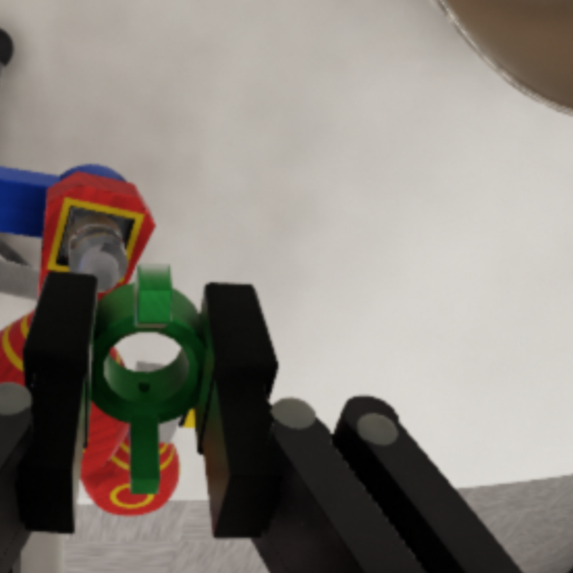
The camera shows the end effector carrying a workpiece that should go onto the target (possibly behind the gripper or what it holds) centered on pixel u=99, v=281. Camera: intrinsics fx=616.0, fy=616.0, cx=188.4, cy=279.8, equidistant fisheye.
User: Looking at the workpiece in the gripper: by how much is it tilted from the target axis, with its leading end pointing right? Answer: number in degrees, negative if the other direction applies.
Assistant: 3
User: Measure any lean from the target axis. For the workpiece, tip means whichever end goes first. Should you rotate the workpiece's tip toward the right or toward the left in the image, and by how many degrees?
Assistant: Toward the left, 3°
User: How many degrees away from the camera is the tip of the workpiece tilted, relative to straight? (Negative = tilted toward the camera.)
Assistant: 9°
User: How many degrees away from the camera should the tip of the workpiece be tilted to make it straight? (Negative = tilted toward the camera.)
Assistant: -9°
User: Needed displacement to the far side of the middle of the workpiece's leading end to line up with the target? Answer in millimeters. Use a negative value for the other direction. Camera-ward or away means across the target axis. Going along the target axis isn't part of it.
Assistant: 1.4
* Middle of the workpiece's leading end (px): (144, 334)
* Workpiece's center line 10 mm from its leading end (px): (146, 370)
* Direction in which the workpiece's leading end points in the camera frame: [-0.10, -0.41, 0.91]
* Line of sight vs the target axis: 32°
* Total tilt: 9°
